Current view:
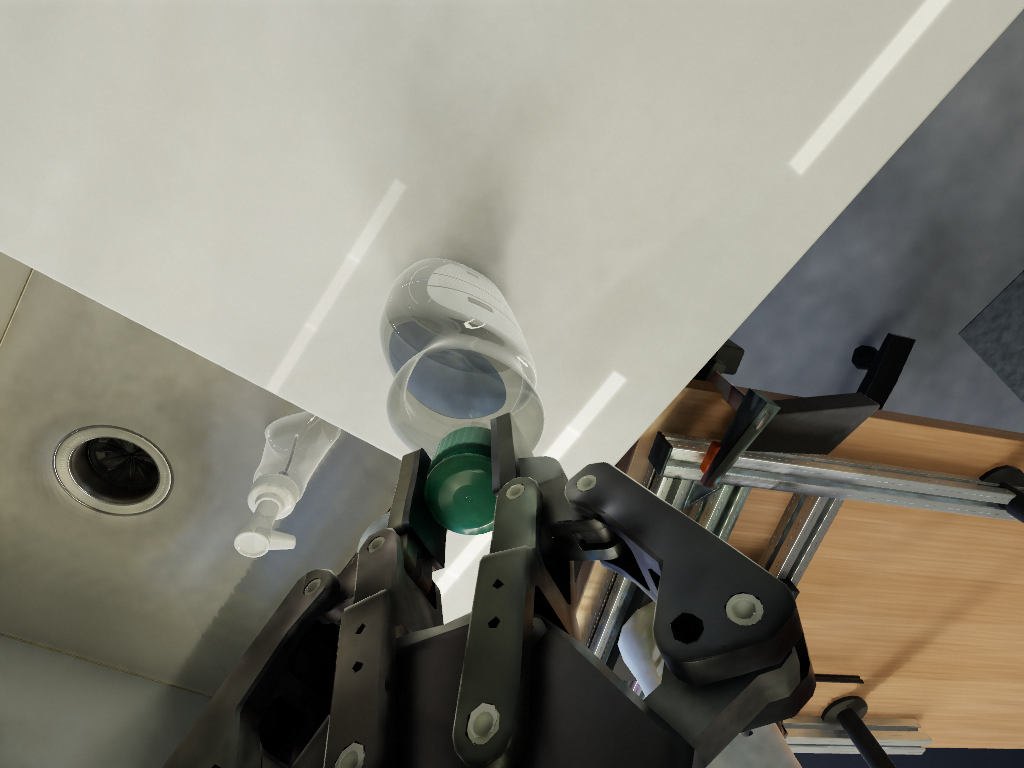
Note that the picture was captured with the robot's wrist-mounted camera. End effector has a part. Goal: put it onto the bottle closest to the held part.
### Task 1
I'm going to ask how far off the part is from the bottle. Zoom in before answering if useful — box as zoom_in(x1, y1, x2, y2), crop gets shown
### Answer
zoom_in(400, 390, 570, 560)
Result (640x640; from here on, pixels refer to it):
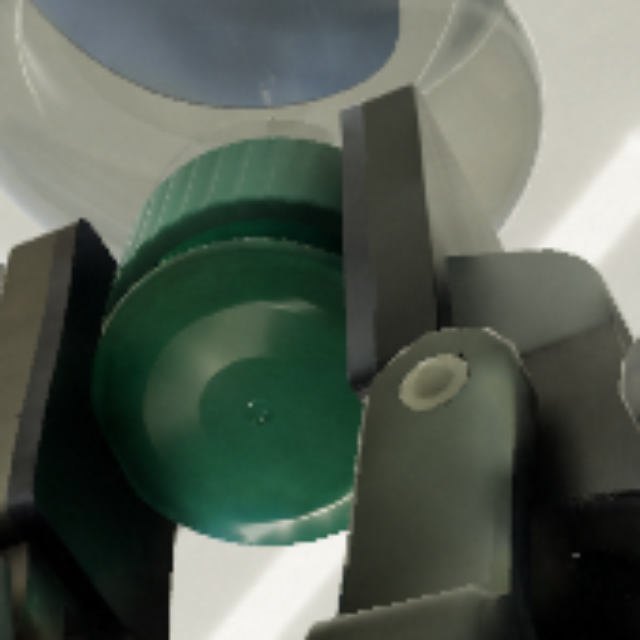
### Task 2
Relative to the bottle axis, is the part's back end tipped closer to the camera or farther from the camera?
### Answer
Closer
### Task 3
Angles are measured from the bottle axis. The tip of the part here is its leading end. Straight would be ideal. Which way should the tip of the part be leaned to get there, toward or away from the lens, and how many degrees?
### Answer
Toward the lens, 6.3°
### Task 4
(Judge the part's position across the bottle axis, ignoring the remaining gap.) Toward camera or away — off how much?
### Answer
2.0 mm toward the camera.
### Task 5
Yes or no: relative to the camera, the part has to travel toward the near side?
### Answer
No
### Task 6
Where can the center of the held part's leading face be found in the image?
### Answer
[283, 283]
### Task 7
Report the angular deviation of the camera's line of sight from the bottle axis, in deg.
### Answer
31.7°
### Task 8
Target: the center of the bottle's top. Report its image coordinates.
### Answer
[269, 221]
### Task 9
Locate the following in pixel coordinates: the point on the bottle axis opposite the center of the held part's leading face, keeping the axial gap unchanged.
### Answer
[279, 302]
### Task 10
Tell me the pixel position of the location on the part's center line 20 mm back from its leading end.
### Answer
[261, 398]
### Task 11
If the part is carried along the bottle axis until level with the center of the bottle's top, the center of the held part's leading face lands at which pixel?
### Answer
[273, 203]
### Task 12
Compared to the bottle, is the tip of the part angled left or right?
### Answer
Right.
